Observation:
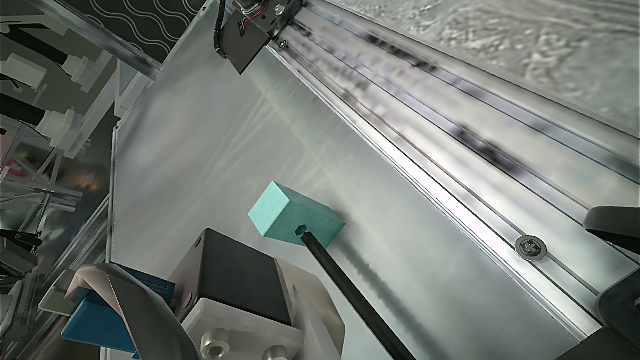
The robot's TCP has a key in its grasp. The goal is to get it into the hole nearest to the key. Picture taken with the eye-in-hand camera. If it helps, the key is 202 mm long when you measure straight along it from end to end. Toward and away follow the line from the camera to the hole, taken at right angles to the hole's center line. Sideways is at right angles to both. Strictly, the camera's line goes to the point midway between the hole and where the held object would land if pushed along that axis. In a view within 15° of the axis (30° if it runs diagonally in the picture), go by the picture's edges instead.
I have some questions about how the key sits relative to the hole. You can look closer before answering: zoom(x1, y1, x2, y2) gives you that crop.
zoom(260, 170, 360, 270)
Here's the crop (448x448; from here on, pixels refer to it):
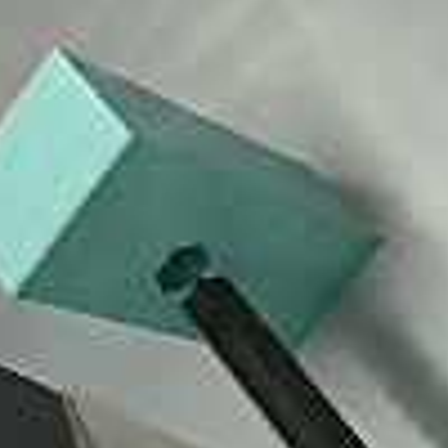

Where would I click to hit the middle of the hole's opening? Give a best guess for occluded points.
(183, 268)

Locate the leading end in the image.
(206, 297)

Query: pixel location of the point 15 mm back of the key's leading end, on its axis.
(261, 367)

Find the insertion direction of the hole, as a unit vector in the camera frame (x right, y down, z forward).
[-0.55, -0.51, 0.66]

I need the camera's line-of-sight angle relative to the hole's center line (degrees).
53.7

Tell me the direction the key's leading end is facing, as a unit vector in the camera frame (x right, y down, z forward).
[-0.55, -0.50, 0.67]

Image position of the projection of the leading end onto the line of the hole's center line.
(199, 289)

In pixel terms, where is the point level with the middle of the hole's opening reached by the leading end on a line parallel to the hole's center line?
(189, 277)

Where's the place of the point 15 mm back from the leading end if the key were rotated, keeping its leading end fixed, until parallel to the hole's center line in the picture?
(262, 367)

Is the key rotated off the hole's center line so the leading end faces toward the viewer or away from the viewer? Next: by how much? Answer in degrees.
0.6 degrees away

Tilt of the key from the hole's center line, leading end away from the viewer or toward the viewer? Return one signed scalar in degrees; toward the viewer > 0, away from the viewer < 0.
-0.6
